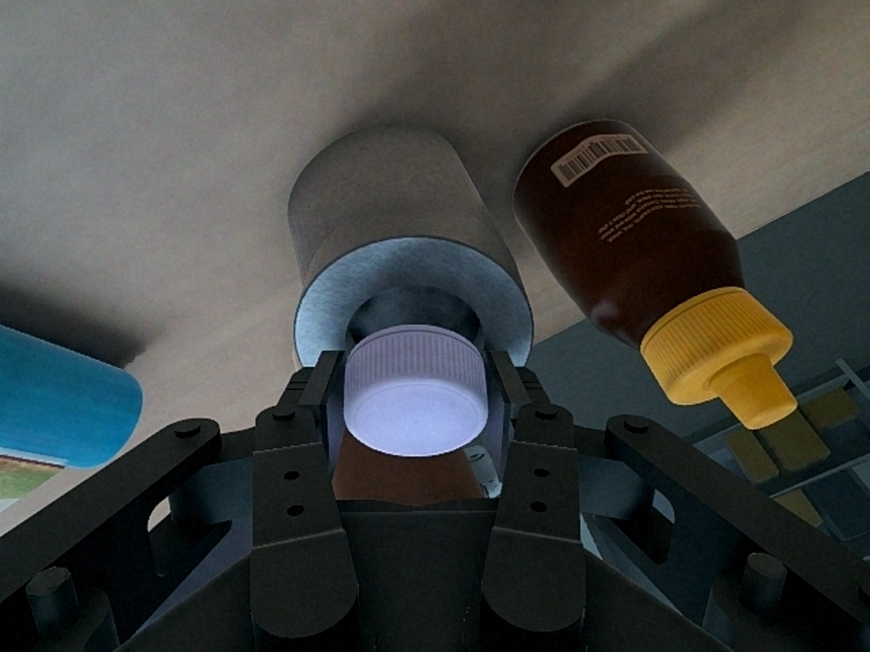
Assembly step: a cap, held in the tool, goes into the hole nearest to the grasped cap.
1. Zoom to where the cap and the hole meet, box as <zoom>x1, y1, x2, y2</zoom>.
<zoom>320, 220, 560, 460</zoom>
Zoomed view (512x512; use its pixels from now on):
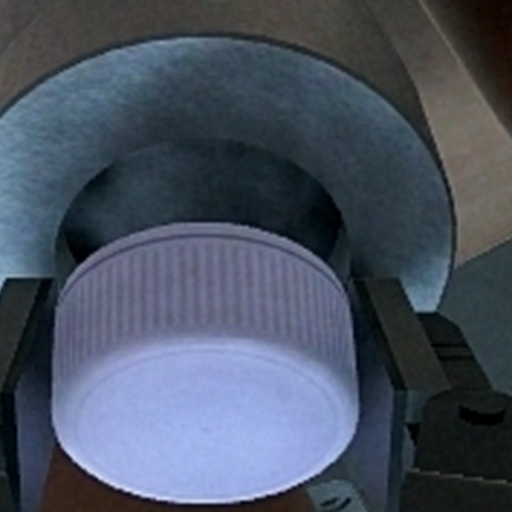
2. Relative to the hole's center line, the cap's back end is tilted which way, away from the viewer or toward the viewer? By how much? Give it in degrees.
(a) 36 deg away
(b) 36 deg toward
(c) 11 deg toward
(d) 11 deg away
d
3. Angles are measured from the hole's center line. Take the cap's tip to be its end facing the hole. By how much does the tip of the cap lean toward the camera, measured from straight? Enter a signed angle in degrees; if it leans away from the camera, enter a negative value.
11°
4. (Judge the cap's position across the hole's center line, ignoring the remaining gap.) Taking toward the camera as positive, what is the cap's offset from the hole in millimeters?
-4.6 mm
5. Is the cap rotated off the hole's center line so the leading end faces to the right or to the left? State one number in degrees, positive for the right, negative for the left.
+1
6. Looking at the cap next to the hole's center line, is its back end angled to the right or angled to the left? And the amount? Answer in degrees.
left, 1 deg
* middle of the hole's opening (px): (203, 264)
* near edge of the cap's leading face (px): (201, 216)
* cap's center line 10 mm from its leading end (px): (203, 374)
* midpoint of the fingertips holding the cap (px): (203, 356)
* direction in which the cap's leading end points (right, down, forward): [-0.03, -0.73, 0.69]
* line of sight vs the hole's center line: 38 deg
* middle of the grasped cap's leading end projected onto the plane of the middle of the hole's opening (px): (202, 289)
